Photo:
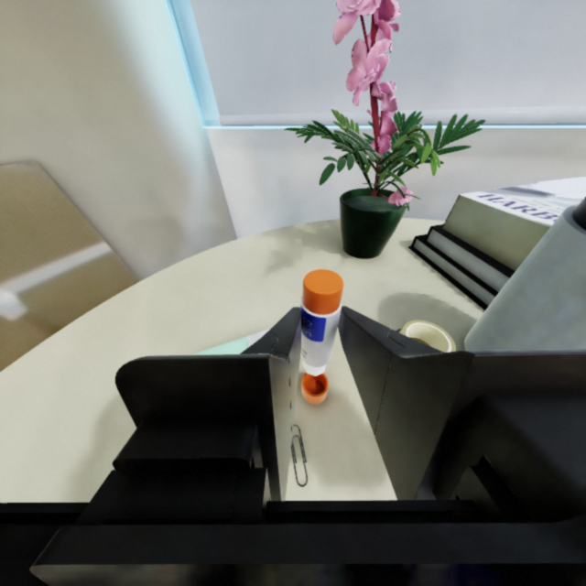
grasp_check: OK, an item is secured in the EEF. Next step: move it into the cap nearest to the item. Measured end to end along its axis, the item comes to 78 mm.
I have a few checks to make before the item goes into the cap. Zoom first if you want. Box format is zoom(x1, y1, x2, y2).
zoom(270, 300, 380, 410)
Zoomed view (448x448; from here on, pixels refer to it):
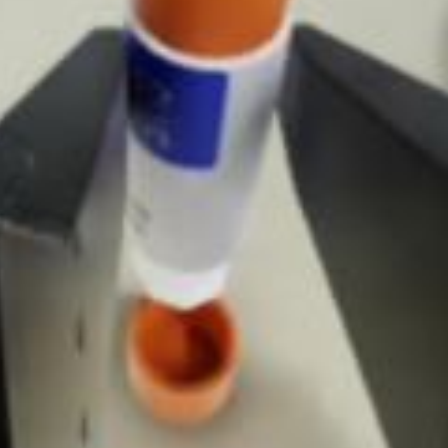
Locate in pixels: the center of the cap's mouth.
[183, 334]
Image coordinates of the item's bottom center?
[181, 262]
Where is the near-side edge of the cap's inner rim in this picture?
[178, 384]
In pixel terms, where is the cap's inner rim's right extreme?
[230, 342]
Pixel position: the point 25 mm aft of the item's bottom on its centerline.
[189, 184]
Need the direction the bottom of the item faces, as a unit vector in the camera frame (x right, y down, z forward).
[0.02, 0.73, 0.68]
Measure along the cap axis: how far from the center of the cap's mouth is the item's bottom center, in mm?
25 mm
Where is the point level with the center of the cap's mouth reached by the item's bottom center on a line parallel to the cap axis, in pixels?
[176, 321]
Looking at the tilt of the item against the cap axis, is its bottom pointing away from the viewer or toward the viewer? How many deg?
2° toward
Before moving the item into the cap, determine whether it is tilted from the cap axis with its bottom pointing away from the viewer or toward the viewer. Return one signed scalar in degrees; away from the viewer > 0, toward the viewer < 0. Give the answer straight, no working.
-2
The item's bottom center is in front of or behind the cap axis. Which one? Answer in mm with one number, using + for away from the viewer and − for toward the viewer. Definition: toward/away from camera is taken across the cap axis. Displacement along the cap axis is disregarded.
2
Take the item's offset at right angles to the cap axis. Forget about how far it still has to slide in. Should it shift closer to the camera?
Yes
